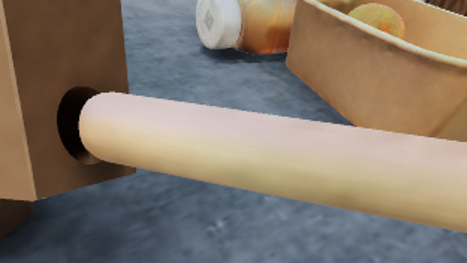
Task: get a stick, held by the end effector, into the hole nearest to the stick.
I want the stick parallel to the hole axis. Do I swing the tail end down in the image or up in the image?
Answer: up
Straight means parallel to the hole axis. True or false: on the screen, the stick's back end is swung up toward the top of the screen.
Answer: False
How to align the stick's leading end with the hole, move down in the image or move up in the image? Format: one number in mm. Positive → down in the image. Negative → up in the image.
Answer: 0
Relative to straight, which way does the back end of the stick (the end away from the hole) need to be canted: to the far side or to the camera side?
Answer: Camera side
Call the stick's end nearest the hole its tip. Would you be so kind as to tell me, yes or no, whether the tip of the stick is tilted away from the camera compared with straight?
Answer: No
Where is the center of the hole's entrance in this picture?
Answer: (89, 126)
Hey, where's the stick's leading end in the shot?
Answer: (94, 124)
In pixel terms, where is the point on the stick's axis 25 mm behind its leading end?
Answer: (196, 142)
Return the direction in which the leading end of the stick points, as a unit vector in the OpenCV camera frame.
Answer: [-0.95, -0.20, 0.23]
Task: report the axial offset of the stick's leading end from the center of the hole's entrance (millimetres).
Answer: 1
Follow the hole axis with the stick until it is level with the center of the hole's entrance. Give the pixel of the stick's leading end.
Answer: (89, 124)
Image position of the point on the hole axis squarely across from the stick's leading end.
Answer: (94, 126)
